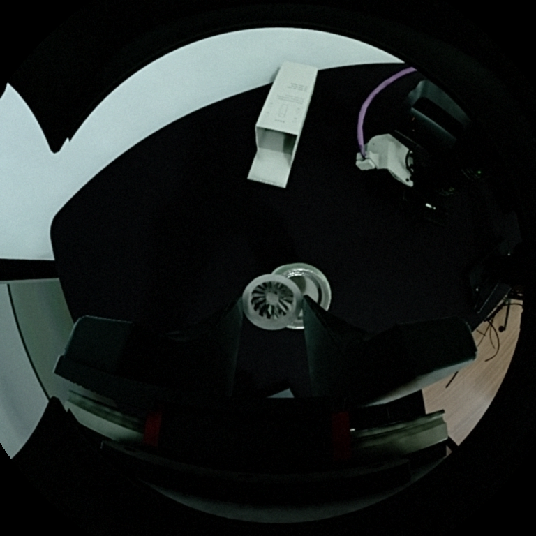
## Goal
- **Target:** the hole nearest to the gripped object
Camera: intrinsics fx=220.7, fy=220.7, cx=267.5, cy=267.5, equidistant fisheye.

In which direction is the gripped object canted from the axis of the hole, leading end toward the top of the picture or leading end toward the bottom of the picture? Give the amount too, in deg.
16 deg up
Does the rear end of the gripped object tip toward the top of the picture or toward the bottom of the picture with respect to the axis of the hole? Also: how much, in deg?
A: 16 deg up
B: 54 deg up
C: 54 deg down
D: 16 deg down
D
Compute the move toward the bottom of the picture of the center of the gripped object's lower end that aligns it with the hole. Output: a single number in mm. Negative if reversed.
+5.5
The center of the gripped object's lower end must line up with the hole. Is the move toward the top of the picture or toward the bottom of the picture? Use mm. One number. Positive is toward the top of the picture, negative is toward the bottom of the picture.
-5.5
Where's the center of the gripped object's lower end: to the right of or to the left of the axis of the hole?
left
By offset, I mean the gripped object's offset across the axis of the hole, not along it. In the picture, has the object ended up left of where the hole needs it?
Yes
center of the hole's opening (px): [300, 299]
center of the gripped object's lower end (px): [272, 294]
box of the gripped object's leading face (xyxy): [252, 275, 293, 312]
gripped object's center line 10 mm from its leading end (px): [272, 299]
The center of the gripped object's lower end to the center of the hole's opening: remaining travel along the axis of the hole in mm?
Hard to tell from nearly end-on: probably 0 to 18 mm. A side view would settle it.
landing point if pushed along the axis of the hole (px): [272, 292]
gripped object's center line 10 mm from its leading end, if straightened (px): [272, 296]
